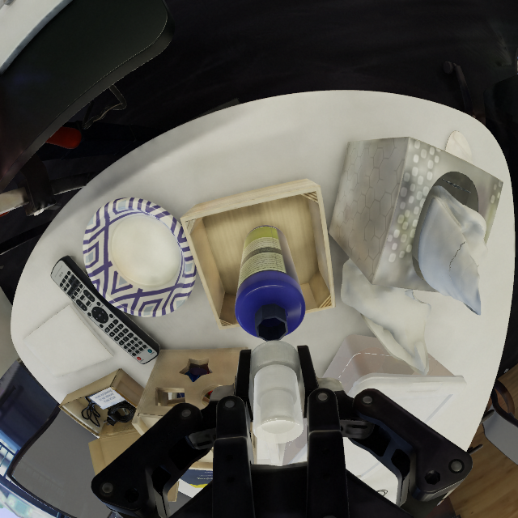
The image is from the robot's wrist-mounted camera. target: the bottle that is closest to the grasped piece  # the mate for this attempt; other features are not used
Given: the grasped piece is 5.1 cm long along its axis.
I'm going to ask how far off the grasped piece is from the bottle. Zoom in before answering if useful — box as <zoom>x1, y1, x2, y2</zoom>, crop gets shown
<zoom>170, 270, 350, 450</zoom>
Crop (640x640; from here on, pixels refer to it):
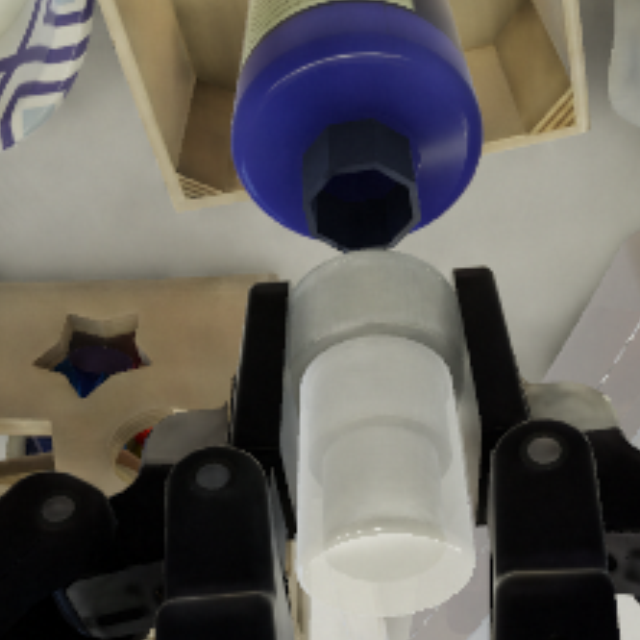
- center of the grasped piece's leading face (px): (372, 316)
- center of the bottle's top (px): (362, 210)
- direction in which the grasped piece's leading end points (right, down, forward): [0.01, -0.32, 0.95]
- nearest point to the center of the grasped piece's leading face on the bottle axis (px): (369, 303)
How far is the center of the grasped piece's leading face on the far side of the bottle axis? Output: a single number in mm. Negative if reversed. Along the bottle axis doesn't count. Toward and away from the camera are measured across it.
3
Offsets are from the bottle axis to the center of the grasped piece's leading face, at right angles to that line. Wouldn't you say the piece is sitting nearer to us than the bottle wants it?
No
